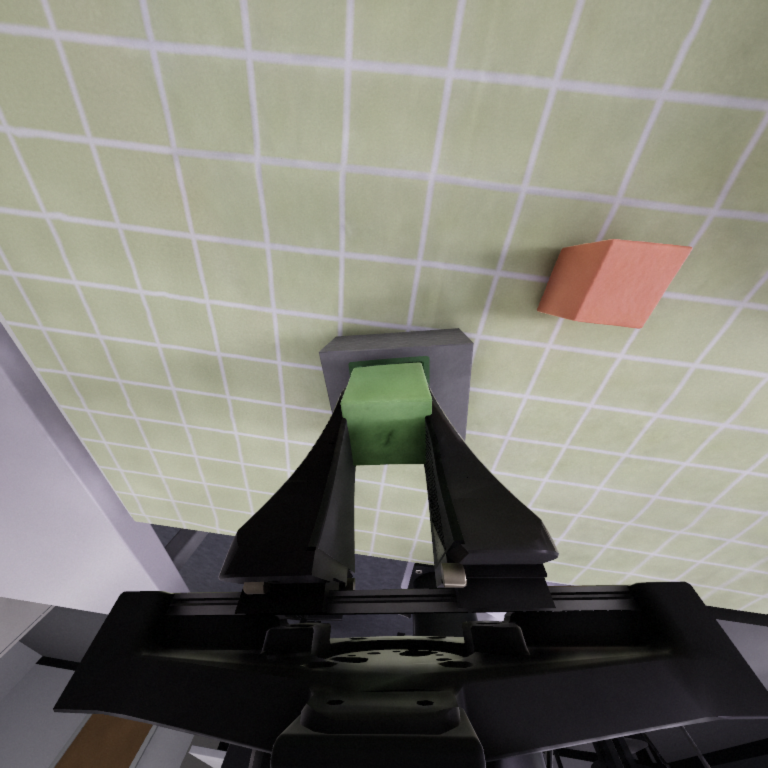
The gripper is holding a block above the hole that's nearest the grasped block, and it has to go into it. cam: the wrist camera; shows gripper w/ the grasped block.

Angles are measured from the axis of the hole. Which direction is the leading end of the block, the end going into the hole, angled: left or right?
left
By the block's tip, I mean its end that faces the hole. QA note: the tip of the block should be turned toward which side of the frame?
Right
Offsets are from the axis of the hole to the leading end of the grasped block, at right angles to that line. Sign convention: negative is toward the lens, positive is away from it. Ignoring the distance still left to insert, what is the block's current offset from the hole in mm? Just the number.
-6.3
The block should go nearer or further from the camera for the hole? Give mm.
Further, 6.3 mm.
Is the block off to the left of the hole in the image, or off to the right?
It's off to the left.
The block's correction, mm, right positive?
0.9 mm
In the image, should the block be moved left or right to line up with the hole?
Right
